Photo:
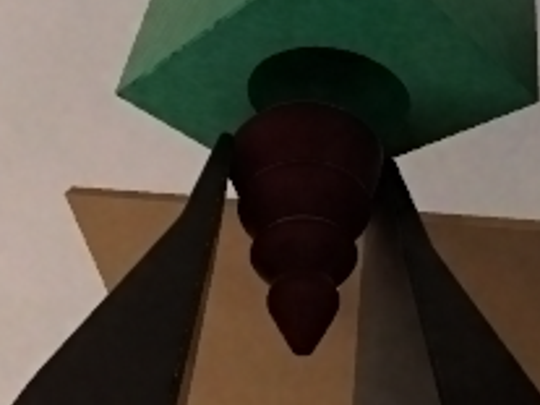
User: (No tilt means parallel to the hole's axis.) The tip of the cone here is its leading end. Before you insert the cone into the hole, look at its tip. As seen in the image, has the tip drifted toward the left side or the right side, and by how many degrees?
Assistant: The left side, 6.9 degrees
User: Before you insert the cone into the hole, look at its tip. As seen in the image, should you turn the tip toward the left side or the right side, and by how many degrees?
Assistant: The right side, 6.9 degrees
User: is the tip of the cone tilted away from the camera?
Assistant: yes
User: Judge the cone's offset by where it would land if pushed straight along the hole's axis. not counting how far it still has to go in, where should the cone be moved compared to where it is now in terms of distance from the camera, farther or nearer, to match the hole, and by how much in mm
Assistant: nearer, 11.4 mm
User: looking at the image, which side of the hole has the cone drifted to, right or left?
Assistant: left
